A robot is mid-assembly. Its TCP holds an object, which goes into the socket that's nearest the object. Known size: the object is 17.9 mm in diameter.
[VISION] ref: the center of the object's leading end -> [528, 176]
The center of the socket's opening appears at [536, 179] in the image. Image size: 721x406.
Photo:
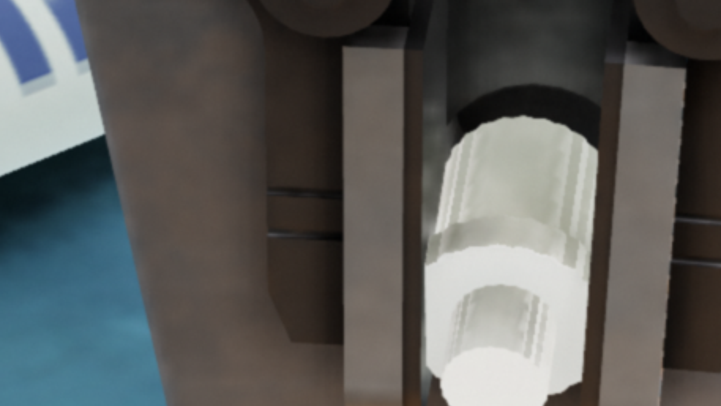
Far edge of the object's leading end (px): [512, 238]
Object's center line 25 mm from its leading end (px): [497, 364]
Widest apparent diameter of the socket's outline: 211 px
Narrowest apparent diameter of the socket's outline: 187 px
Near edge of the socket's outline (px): [558, 86]
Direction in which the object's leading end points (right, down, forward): [0.15, -0.66, 0.73]
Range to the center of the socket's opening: 41.6 cm
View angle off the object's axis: 40°
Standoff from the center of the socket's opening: 4 mm
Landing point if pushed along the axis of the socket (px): [532, 158]
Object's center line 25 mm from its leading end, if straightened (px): [496, 308]

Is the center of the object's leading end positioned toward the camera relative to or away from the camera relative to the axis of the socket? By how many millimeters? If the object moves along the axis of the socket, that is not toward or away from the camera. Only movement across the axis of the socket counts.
Toward, 2 mm

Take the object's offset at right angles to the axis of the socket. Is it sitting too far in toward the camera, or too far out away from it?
Too far in toward the camera

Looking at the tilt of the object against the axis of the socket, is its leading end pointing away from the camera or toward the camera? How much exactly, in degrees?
Toward, 13°

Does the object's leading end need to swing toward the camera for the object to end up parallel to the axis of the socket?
No
